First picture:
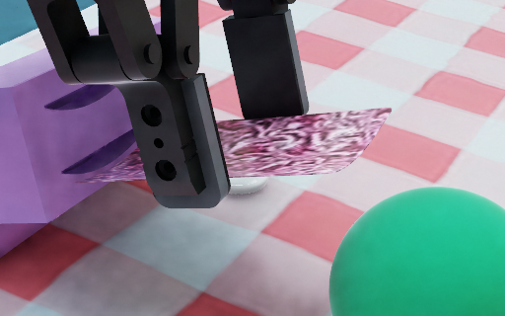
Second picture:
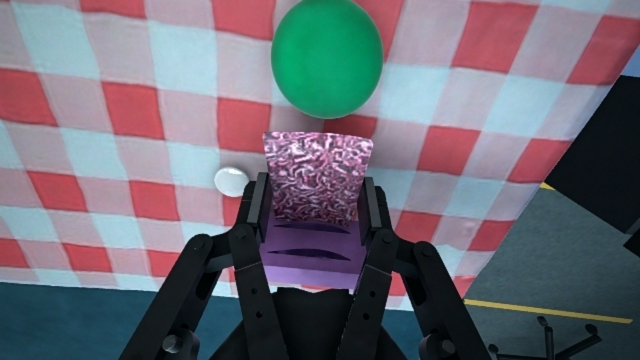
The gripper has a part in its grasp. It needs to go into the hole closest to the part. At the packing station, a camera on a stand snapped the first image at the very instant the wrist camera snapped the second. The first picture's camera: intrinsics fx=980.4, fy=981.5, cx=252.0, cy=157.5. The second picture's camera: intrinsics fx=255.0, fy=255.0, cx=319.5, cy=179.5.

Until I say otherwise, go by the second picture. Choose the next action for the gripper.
Move the part 3 mm towards the camera. Then slide it straight in.

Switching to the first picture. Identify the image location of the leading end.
x=120, y=156

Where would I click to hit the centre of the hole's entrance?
x=116, y=148

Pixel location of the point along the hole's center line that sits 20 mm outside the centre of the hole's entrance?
x=167, y=146

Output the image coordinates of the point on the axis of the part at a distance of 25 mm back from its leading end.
x=185, y=152

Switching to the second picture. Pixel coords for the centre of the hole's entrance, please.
x=312, y=226

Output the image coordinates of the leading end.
x=312, y=222

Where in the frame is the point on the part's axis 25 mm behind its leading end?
x=314, y=203

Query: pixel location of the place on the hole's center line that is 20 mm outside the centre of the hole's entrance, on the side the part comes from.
x=313, y=212

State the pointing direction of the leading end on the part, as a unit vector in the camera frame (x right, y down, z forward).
[-0.05, 0.64, 0.77]

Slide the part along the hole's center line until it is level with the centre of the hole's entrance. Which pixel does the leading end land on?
x=312, y=223

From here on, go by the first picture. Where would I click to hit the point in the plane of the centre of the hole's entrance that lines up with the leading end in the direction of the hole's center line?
x=117, y=156
